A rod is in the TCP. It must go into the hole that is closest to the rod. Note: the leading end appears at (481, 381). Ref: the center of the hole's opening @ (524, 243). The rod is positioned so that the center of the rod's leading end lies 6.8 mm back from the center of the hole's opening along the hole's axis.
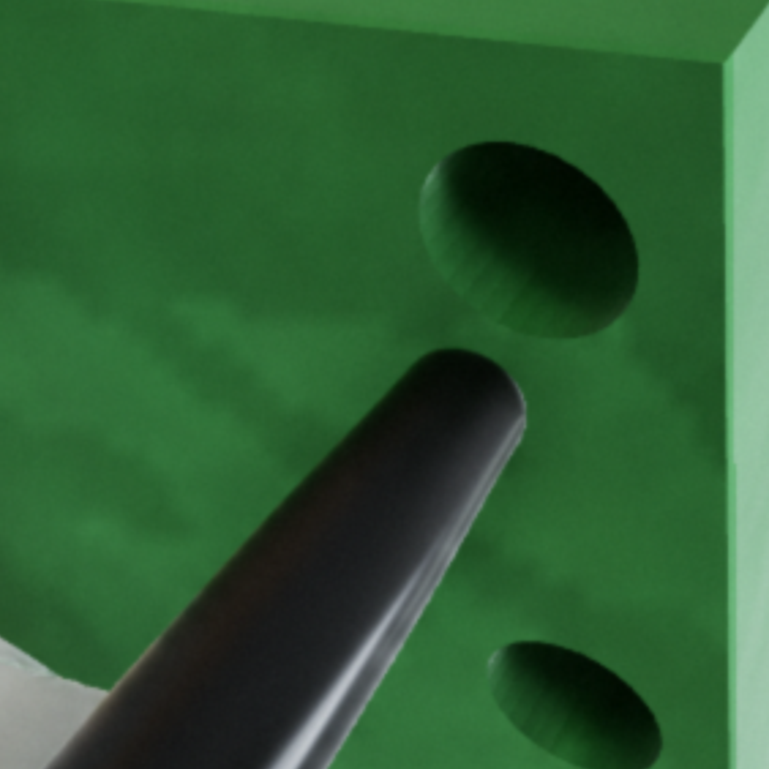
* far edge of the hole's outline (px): (476, 310)
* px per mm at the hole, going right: 17.9
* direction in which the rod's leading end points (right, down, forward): [0.56, -0.60, 0.56]
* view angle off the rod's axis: 49°
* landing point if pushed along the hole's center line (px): (533, 310)

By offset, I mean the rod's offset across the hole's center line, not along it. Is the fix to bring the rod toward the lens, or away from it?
Toward the lens, 3.9 mm.

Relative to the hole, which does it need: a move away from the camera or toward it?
toward

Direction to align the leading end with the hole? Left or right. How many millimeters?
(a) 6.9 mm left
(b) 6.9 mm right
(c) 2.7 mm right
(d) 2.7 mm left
d

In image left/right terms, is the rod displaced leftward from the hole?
No

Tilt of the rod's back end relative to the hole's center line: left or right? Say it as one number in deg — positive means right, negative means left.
0
